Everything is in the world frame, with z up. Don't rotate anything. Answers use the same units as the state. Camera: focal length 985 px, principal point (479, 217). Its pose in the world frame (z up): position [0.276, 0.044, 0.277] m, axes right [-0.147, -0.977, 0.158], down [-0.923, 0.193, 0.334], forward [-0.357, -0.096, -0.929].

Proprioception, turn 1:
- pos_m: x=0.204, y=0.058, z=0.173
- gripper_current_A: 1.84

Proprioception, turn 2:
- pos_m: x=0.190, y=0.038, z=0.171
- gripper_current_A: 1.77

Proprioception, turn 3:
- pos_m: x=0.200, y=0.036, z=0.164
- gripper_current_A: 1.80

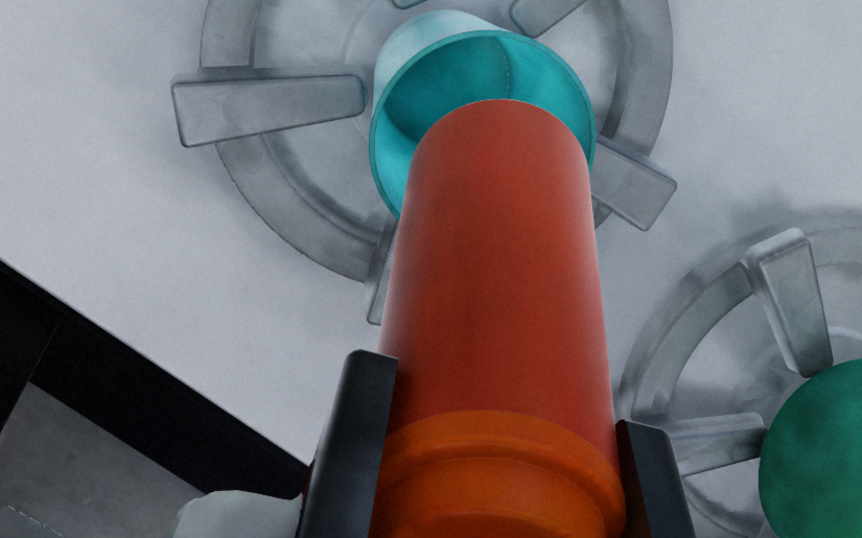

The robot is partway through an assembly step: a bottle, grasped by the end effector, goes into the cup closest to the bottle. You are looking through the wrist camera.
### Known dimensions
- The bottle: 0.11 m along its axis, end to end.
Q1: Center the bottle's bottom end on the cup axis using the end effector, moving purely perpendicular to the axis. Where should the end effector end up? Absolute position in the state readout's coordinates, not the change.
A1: x=0.202, y=0.036, z=0.164
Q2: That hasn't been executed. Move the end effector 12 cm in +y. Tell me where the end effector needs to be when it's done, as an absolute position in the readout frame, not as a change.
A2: x=0.200, y=0.156, z=0.164
